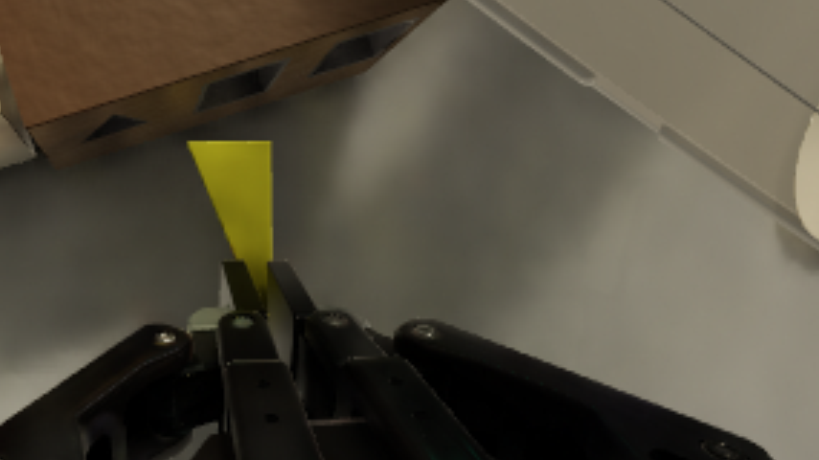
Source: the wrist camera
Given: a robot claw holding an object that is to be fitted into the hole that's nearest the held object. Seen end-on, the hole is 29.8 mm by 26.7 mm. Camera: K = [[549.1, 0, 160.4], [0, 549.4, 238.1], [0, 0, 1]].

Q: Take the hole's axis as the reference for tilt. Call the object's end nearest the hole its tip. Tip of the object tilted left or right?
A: Right
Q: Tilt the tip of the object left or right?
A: Left
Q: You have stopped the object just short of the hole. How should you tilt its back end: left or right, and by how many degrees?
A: Right, 19°
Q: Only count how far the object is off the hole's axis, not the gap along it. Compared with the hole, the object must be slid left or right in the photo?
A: Right
